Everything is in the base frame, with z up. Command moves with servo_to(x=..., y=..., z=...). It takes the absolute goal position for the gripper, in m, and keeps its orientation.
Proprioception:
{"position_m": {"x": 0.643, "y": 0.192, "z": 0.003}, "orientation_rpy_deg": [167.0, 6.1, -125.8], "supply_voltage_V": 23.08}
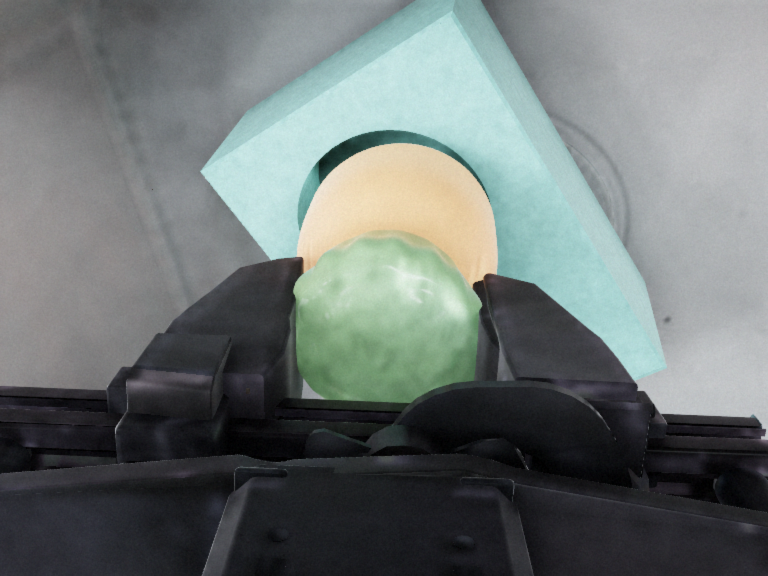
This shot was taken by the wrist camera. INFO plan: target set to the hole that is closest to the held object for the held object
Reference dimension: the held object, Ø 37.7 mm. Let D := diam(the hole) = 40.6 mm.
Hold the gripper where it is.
servo_to(x=0.643, y=0.192, z=0.003)
